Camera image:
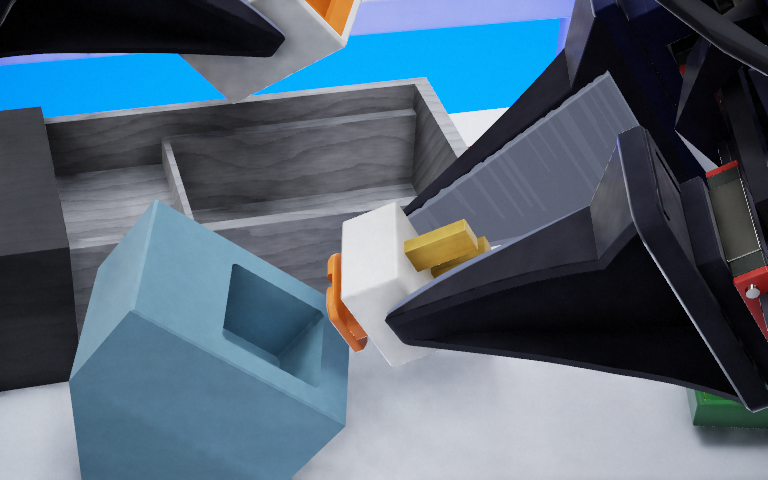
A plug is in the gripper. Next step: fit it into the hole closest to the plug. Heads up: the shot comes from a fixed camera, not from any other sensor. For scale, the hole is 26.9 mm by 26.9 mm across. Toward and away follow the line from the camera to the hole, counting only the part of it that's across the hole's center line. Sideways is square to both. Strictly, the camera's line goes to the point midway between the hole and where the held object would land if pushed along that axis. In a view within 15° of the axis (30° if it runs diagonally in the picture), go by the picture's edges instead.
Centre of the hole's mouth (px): (275, 324)
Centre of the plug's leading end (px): (341, 304)
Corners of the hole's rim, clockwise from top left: (232, 261), (324, 313), (319, 389), (221, 337)
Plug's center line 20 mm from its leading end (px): (419, 275)
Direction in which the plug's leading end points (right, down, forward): [-0.89, 0.34, 0.30]
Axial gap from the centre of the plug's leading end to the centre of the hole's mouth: 15.1 mm
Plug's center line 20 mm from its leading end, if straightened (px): (393, 251)
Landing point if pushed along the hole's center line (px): (304, 342)
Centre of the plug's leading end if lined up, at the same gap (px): (312, 285)

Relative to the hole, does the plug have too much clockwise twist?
No.

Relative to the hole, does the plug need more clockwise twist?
Yes.

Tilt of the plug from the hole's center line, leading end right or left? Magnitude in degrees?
24° left

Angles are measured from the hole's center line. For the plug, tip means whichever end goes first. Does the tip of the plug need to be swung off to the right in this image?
Yes.

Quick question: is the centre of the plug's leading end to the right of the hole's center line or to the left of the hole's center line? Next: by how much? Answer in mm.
7.9 mm right

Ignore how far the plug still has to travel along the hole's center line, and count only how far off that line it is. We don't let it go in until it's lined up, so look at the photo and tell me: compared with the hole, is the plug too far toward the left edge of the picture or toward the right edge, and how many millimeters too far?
Toward the right edge, 7.9 mm
